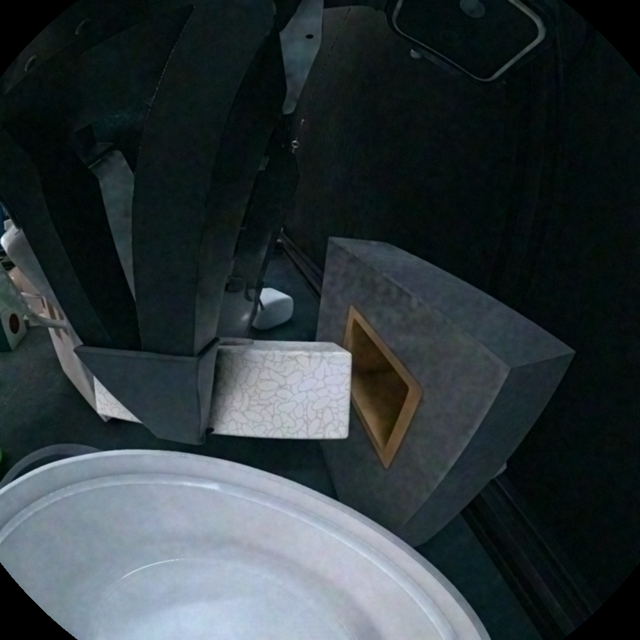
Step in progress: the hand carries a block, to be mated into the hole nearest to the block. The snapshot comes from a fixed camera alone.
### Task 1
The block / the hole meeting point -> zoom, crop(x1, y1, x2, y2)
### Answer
crop(160, 250, 480, 570)
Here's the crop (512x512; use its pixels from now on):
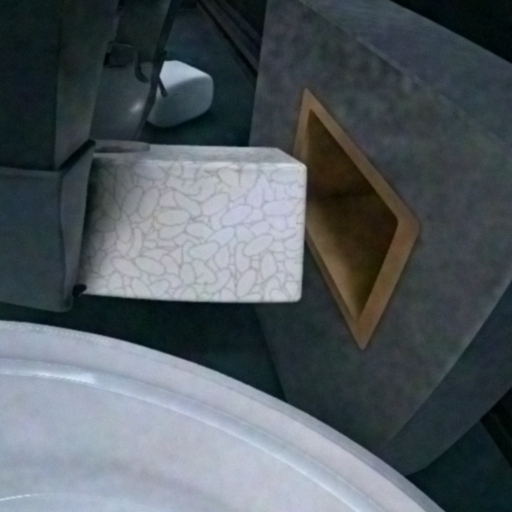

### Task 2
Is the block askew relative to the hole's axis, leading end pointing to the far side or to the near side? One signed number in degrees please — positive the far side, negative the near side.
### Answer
-11

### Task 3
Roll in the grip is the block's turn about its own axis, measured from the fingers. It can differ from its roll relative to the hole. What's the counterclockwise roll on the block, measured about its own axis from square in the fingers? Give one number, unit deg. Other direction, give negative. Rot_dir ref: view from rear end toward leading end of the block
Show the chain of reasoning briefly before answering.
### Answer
Across its leading end, its midline runs from [286, 267] to [291, 153]
Square in the fingers, that would run from [284, 259] to [293, 158]
So it's rolled about 18° counterclockwise
So: 18

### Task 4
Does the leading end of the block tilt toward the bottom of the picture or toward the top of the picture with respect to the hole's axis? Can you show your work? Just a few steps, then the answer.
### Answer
Leading end at [289, 212]
30 mm back along its center line: [120, 207]
If it were straight, that would be at [115, 222]
The difference has a component of 15.3 px toward the top of the picture
At about 5.83 px/mm, that's 15.3 / 5.83 = 2.6 mm
Its rear end leans asin(2.6 / 30) = 5° that way, so its leading end points toward the bottom of the picture
So: Down

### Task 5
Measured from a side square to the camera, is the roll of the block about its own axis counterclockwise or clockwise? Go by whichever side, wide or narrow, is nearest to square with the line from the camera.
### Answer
Clockwise

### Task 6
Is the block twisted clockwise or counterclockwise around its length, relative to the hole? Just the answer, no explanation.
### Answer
Counterclockwise

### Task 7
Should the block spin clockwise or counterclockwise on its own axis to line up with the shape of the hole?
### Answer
Clockwise

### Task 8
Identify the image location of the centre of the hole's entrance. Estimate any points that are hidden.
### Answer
[333, 208]

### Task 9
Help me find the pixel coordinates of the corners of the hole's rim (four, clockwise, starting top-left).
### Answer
[310, 107], [399, 221], [356, 324], [292, 200]

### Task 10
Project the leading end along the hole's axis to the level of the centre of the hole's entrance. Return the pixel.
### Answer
[332, 208]
